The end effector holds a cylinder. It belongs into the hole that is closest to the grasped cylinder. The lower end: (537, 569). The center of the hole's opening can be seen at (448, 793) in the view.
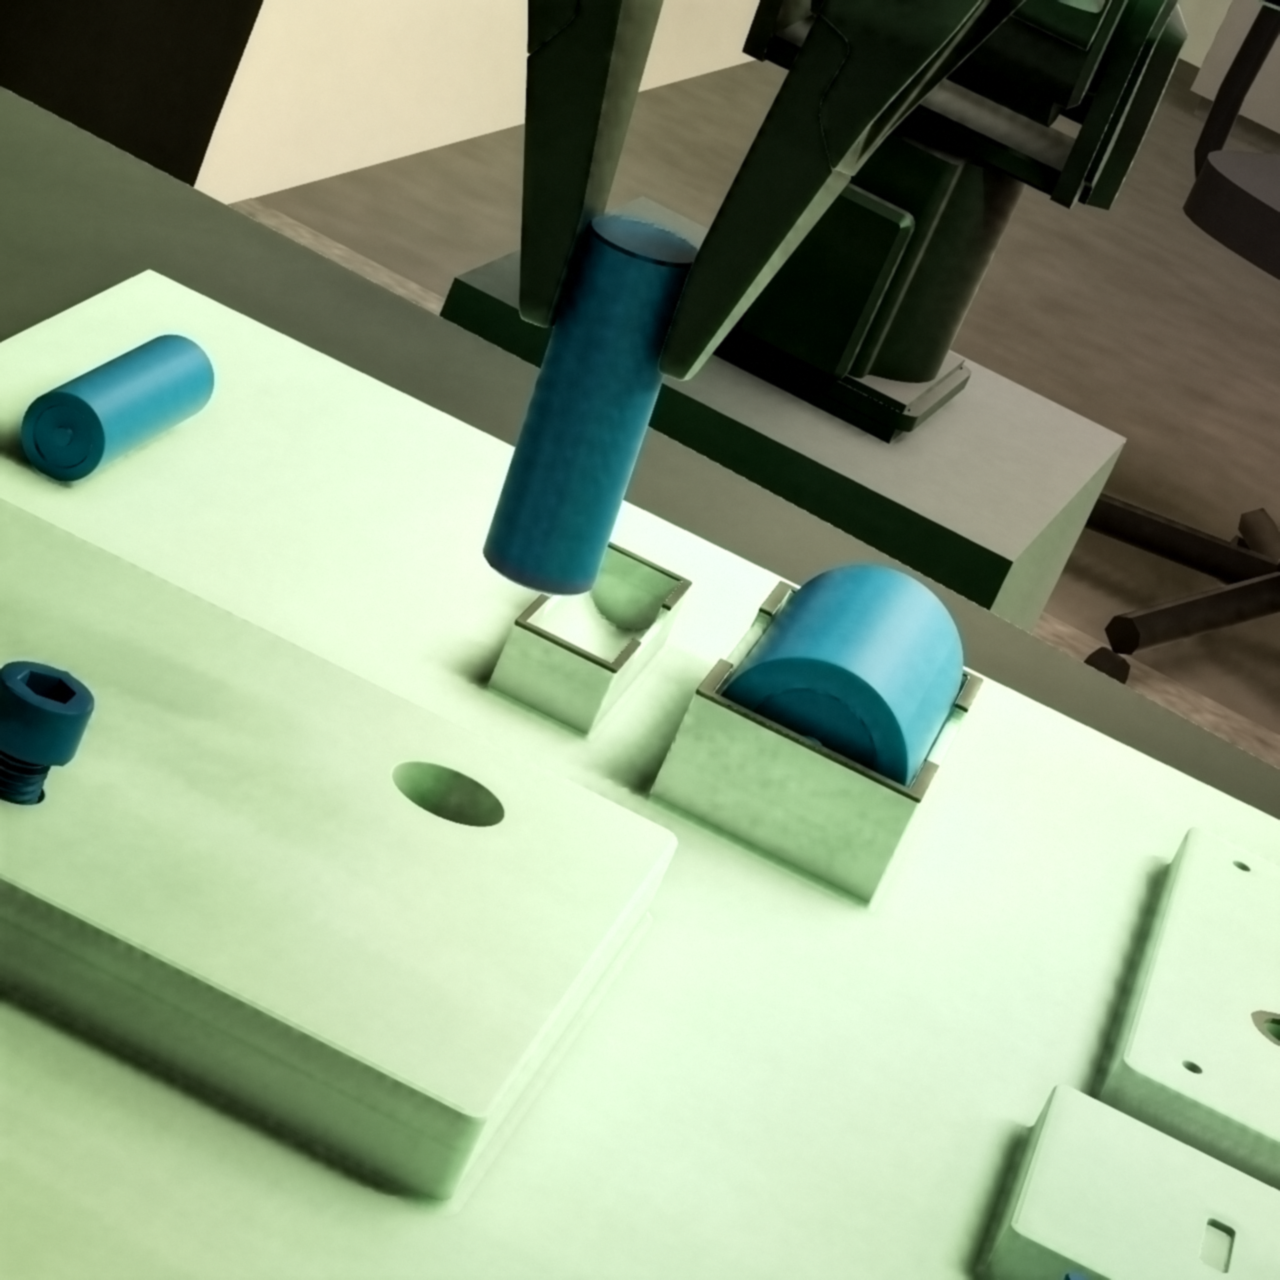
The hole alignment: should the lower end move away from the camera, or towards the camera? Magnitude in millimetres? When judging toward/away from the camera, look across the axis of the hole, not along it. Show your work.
Lower end at (537, 569), hole at (448, 793)
Gap along the axis ≈ 36.7 mm
Pushed straight in, it lands at (440, 795)
Its miss has a component of 5.4 px towards the camera
Scale that way ≈ 2.89 px/mm
Offset = 5.4 / 2.89 = 1.9 mm
So: 1.9 mm away
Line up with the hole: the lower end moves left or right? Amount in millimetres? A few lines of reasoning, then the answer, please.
Lower end at (537, 569), hole at (448, 793)
Gap along the axis ≈ 36.7 mm
Pushed straight in, it lands at (440, 795)
Its miss has a component of 6.6 px left
Scale that way ≈ 7.12 px/mm
Offset = 6.6 / 7.12 = 0.9 mm
So: 0.9 mm right
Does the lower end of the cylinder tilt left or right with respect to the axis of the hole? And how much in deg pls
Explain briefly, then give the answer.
Lower end at (537, 569)
30 mm back along its center line: (602, 372)
If it were straight, that would be at (621, 376)
The difference has a component of 18.9 px left
At about 7.48 px/mm, that's 18.9 / 7.48 = 2.5 mm
Its back end leans asin(2.5 / 30) = 5° that way, so its lower end points right
So: 5° right
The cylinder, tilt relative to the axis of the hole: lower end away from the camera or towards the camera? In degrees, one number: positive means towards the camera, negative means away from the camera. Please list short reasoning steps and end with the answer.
Lower end at (537, 569)
30 mm back along its center line: (602, 372)
If it were straight, that would be at (621, 376)
The difference has a component of 2.6 px towards the camera
At about 2.16 px/mm, that's 2.6 / 2.16 = 1.2 mm
Its back end leans asin(1.2 / 30) = 2° that way, so its lower end points away from the camera
So: -2
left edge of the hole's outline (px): (393, 769)
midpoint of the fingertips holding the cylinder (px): (615, 352)
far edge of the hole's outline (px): (457, 770)
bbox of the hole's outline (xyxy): [392, 761, 503, 825]
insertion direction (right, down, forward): [-0.38, 0.86, 0.35]
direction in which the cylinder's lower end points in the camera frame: [-0.30, 0.87, 0.39]
